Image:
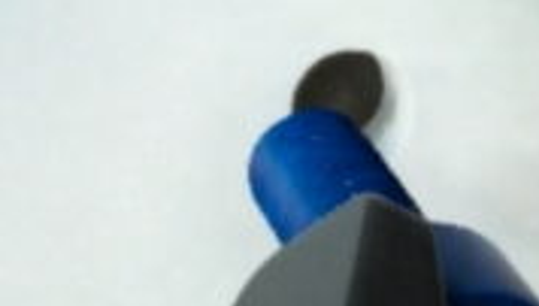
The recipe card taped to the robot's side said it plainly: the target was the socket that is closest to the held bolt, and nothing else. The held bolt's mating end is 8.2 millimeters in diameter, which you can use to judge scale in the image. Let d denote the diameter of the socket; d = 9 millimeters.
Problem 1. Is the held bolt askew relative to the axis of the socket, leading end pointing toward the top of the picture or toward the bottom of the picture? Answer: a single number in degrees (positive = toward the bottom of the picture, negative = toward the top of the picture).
-16
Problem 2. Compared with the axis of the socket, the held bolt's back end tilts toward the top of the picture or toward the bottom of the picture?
down
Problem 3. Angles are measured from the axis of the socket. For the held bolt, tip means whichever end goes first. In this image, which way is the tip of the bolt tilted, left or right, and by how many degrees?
Left, 10 degrees
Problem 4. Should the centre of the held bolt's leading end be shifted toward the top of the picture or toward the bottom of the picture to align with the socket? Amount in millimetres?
up, 0.4 mm
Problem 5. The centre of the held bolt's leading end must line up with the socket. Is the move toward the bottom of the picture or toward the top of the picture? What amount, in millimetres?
up, 0.4 mm
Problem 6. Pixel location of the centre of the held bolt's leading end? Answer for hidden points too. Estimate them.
[305, 162]
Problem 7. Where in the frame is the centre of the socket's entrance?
[353, 110]
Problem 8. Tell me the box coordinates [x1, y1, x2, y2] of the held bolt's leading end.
[244, 103, 366, 219]
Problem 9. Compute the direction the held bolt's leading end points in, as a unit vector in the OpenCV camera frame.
[-0.27, -0.44, 0.86]
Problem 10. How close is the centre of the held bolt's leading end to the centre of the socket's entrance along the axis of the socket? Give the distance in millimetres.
Unclear from nearly end-on: probably 17 to 33 mm. A look from the side would help.
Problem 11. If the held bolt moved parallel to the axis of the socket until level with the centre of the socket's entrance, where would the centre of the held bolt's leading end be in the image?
[275, 117]
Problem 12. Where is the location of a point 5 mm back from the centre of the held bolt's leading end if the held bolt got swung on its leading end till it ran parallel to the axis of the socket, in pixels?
[314, 175]
